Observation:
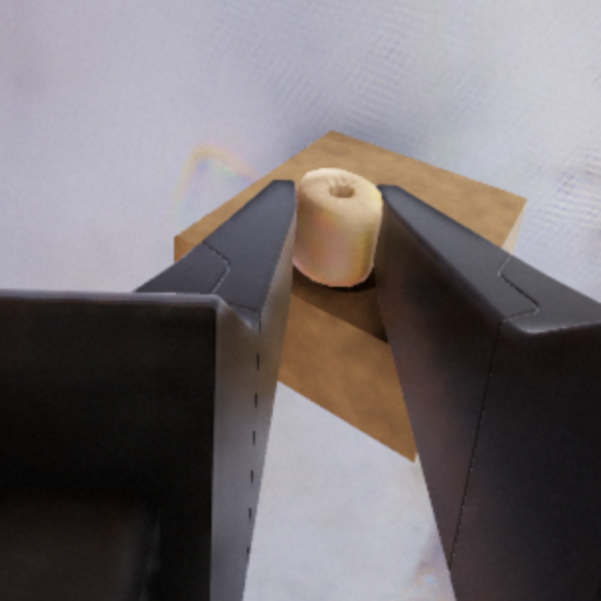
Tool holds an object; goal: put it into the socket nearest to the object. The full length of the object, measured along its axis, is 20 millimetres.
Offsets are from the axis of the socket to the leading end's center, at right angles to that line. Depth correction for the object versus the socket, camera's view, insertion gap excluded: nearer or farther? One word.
farther
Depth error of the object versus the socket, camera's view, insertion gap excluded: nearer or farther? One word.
nearer
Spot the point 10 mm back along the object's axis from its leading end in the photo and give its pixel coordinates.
(335, 225)
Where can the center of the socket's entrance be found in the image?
(337, 267)
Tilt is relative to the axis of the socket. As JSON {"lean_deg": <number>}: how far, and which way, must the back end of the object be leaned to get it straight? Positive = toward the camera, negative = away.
{"lean_deg": -16}
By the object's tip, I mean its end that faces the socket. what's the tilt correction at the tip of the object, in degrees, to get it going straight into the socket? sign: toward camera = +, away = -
+16°
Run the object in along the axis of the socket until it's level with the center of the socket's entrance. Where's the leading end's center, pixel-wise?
(327, 276)
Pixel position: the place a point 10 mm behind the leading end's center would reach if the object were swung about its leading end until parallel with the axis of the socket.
(334, 214)
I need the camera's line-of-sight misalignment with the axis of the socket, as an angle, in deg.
51°
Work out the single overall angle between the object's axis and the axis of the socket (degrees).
16°
